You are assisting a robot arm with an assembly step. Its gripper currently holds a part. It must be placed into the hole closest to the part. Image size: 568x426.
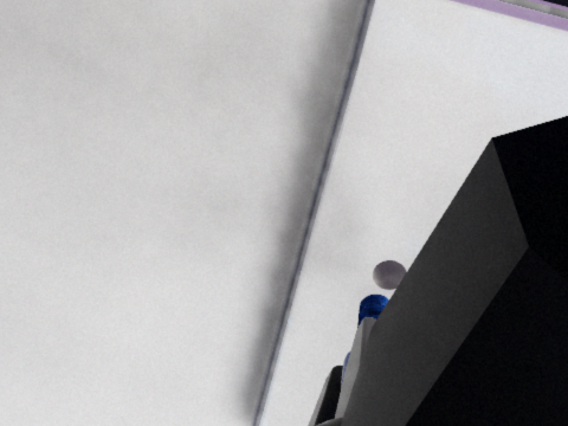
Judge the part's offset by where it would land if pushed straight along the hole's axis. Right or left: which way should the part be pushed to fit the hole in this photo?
It should be pushed to the right.

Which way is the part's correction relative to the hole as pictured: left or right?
Right

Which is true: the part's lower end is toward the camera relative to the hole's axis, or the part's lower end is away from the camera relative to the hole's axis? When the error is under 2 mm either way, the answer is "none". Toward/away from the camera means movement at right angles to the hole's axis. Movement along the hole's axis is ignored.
none

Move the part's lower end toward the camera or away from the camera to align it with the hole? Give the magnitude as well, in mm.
away, 0.8 mm
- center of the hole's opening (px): (389, 275)
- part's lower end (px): (375, 306)
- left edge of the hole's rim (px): (372, 276)
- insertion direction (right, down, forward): [-0.01, -0.35, 0.94]
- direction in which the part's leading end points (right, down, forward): [0.06, -0.37, 0.93]

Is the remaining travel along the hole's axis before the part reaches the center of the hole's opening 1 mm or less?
no
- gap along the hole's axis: 13.9 mm
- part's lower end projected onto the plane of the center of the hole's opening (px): (374, 273)
